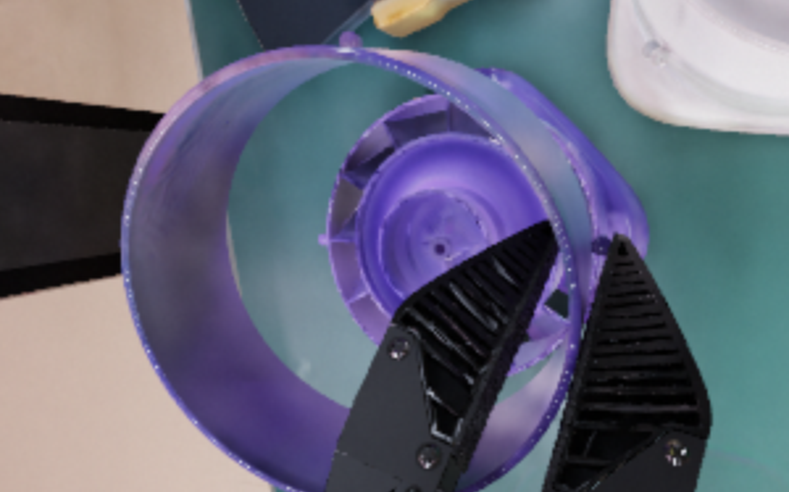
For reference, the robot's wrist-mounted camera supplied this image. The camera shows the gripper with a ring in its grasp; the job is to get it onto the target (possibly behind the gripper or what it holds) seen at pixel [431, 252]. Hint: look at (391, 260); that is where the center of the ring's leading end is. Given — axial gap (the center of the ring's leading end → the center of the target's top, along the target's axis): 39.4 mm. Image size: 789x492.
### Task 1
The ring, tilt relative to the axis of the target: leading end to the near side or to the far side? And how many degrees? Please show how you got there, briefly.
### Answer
Leading end at (391, 260)
30 mm back along its center line: (358, 289)
If it were straight, that would be at (341, 278)
The difference has a component of 10.6 px to the near side
At about 3.01 px/mm, that's 10.6 / 3.01 = 3.5 mm
Its rear end leans asin(3.5 / 30) = 7° that way, so its leading end points to the far side
Answer: Far side, 7 degrees
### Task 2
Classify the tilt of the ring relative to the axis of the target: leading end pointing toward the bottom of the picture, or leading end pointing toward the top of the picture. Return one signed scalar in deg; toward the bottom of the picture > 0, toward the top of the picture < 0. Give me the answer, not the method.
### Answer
-8
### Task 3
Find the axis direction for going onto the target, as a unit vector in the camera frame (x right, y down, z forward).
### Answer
[0.39, -0.21, 0.90]
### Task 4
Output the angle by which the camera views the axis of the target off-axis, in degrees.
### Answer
25 degrees
